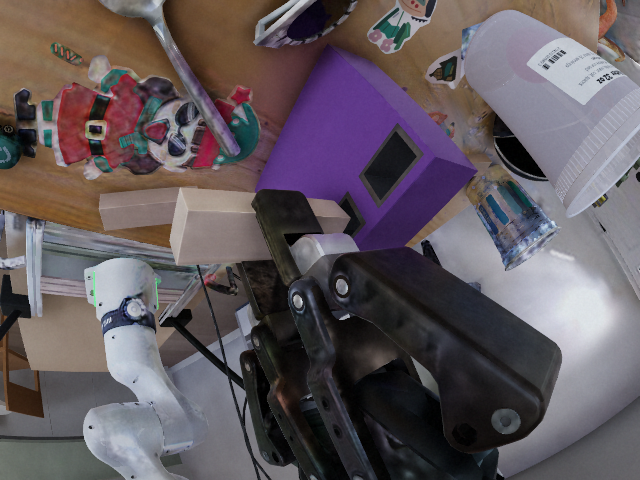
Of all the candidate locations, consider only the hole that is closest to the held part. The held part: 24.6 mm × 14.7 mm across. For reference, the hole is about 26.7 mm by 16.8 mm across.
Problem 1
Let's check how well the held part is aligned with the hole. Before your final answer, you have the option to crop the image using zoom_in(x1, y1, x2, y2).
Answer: zoom_in(120, 70, 440, 390)
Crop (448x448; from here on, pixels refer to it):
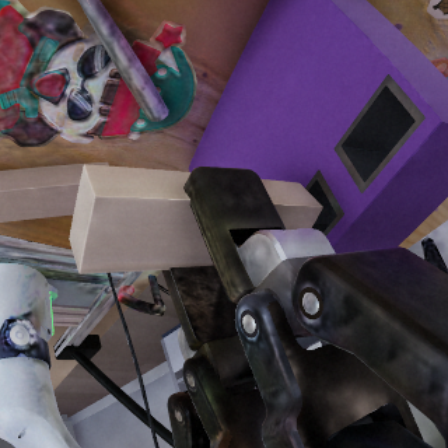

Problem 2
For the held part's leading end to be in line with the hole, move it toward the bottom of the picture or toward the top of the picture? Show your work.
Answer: Leading end at (296,223), hole at (307,220)
Gap along the axis ≈ 6.9 mm
Pushed straight in, it lands at (311,222)
Its miss has a component of 2.2 px toward the bottom of the picture
Scale that way ≈ 2.76 px/mm
Offset = 2.2 / 2.76 = 0.8 mm
Answer: up

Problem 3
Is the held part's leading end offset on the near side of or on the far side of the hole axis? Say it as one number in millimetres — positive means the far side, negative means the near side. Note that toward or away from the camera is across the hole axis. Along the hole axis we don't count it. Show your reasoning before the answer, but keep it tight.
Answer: Leading end at (296,223), hole at (307,220)
Gap along the axis ≈ 6.9 mm
Pushed straight in, it lands at (311,222)
Its miss has a component of 3.2 px to the near side
Scale that way ≈ 1.74 px/mm
Offset = 3.2 / 1.74 = 1.8 mm
Answer: -1.8

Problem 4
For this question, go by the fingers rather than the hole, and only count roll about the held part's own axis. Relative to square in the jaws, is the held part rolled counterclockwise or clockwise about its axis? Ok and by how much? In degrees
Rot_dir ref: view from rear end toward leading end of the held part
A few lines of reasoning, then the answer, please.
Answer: Across its leading end, its midline runs from (281,249) to (311,194)
Square in the fingers, that would run from (277,243) to (316,201)
So it's rolled about 15° counterclockwise
Answer: 15° counterclockwise

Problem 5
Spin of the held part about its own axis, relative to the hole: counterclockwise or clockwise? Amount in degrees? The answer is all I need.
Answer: 14° counterclockwise

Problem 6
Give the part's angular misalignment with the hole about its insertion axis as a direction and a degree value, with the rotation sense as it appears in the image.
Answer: anticlockwise 14 deg

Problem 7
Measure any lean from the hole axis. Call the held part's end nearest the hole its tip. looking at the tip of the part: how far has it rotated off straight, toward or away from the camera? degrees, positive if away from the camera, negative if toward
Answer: +6°

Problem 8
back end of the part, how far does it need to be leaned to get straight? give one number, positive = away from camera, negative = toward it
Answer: +6°

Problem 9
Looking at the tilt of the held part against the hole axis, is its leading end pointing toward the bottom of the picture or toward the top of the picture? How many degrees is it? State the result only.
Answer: 1° down
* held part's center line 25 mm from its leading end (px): (237,221)
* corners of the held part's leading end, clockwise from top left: (299,182), (323,207), (292,263), (271,236)
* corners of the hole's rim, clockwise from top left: (316,178), (337,215), (299,260), (282,225)
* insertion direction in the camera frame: [0.82, -0.03, 0.58]
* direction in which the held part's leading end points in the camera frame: [0.76, -0.01, 0.66]
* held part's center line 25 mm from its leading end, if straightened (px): (233,223)
